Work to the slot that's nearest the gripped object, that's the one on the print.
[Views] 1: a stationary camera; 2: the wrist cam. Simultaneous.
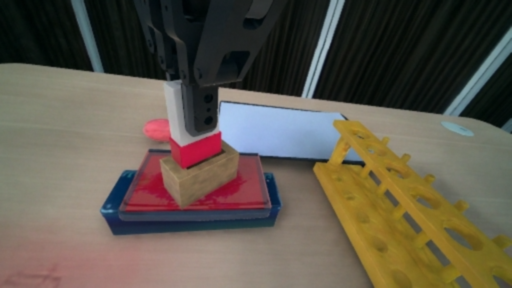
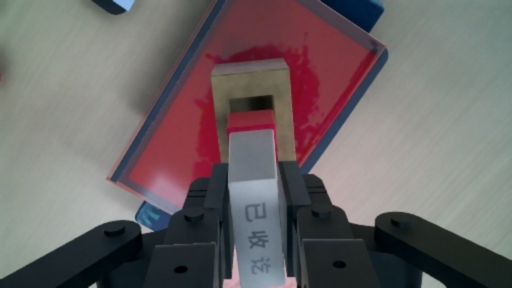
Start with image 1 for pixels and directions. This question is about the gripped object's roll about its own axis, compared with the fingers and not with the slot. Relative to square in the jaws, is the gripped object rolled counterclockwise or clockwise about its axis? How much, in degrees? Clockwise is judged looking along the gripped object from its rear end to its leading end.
Counterclockwise, 4°

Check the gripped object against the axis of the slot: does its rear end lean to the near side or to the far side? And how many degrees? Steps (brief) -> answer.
Leading end at (197, 154)
10 mm back along its center line: (197, 145)
If it were straight, that would be at (197, 145)
The difference has a component of 0.1 px to the near side
At about 0.71 px/mm, that's 0.1 / 0.71 = 0.1 mm
Its rear end leans asin(0.1 / 10) = 1° that way, so its leading end points to the far side
Answer: Near side, 1°

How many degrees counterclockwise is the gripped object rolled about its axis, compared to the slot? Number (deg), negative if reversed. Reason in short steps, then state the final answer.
Across its leading end, its midline runs from (177, 163) to (215, 146)
Matched to the slot, that would run from (177, 163) to (215, 146)
So it's rolled about 0°
Answer: 0

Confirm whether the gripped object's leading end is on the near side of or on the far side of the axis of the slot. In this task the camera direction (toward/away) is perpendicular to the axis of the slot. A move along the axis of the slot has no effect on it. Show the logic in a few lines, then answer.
Image 1: leading end at (197, 154), slot at (202, 154)
Image 2: leading end at (254, 155), slot at (254, 144)
Let g be the gap along the axis, d the offset away from image 1's camera, and s the offset to the right in image 1
s ≈ -3.6 mm
In image 1 it looks 0.0 mm out along the axis: 0.78 g + 0.63 d + 0.01 s = 0.0
In image 2 it looks 0.0 mm across the axis (right is positive): -0.87 d + 0.49 s = 0.0
Solving: g = 1.7 mm, d = -2.0 mm
Answer: Near side
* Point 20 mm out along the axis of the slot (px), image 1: (201, 135)
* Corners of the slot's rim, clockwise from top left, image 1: (175, 157), (214, 142), (226, 152), (187, 169)
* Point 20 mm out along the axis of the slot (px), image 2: (255, 160)
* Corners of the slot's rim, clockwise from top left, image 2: (225, 99), (273, 94), (281, 186), (236, 190)
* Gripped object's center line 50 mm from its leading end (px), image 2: (257, 212)
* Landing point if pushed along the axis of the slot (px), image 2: (254, 153)
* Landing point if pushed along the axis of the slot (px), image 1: (197, 156)
